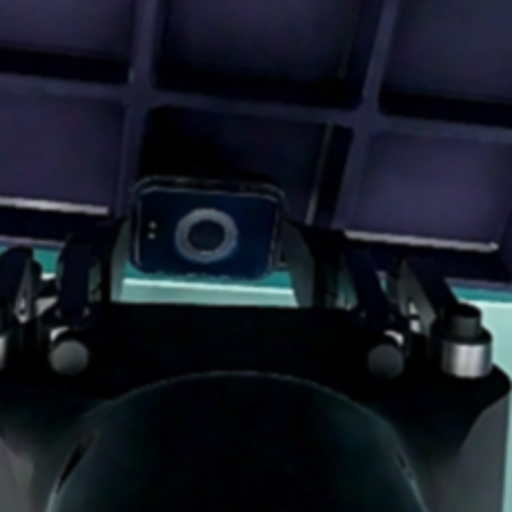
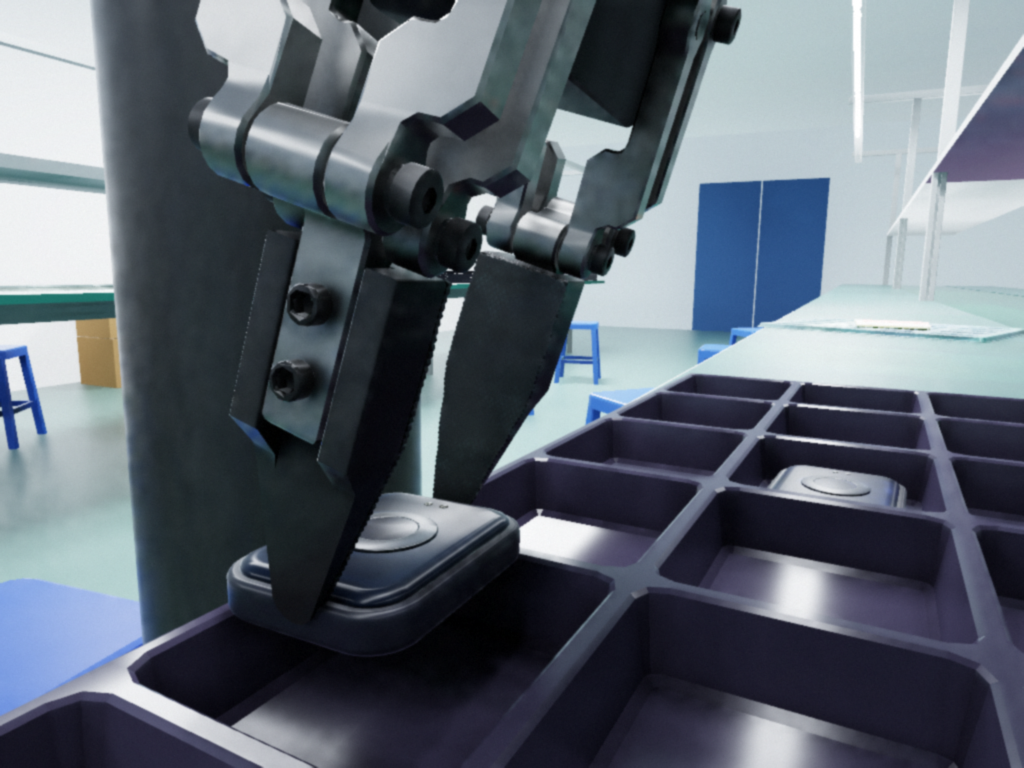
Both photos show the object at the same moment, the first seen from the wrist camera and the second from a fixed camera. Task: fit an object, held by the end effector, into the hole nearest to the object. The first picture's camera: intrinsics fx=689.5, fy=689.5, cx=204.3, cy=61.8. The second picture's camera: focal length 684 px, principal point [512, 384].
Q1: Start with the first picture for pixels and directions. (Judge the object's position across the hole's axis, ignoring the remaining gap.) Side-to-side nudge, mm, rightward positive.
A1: 12.1 mm
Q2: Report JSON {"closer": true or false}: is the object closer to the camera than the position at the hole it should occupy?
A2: {"closer": false}
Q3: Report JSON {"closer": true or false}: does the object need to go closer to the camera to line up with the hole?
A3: {"closer": true}
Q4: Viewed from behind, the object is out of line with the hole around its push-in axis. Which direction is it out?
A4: Counterclockwise
